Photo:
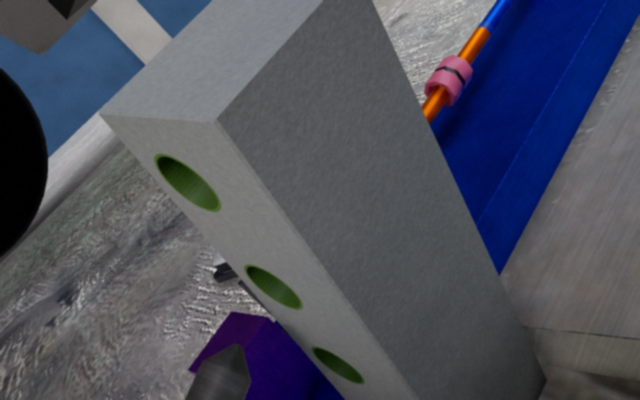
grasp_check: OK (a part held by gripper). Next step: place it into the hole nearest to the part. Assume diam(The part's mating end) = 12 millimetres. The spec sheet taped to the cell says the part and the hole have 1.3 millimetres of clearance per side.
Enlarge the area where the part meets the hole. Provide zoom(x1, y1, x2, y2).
zoom(140, 190, 350, 400)
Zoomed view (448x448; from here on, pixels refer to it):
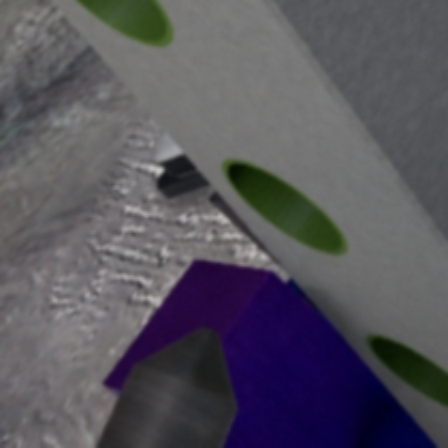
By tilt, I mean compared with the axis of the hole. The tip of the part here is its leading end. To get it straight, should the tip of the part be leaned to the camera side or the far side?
Lean it 2° to the far side.
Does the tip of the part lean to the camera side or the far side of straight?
It leans to the camera side, by 2°.
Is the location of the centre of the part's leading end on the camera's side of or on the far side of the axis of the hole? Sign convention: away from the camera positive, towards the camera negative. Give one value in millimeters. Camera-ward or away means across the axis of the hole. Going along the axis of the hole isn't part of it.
10
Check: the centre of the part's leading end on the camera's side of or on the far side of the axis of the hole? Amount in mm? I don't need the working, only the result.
far side, 10 mm
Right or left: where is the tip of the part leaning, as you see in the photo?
left
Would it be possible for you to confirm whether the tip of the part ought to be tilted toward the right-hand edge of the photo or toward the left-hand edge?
It ought to be tilted toward the right-hand edge.
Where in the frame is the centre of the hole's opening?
(284, 207)
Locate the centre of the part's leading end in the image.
(209, 330)
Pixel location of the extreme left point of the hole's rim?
(227, 166)
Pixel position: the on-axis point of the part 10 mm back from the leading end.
(170, 421)
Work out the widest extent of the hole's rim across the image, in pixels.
139 px
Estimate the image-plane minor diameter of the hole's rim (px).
39 px
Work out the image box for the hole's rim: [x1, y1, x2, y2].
[227, 163, 341, 251]
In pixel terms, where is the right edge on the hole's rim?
(340, 249)
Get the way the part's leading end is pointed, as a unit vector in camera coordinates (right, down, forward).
[0.36, -0.85, 0.39]
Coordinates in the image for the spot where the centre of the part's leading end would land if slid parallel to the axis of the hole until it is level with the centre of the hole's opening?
(279, 234)
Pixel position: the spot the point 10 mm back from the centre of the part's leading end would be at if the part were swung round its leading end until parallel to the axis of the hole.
(152, 410)
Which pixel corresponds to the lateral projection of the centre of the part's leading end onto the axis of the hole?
(210, 309)
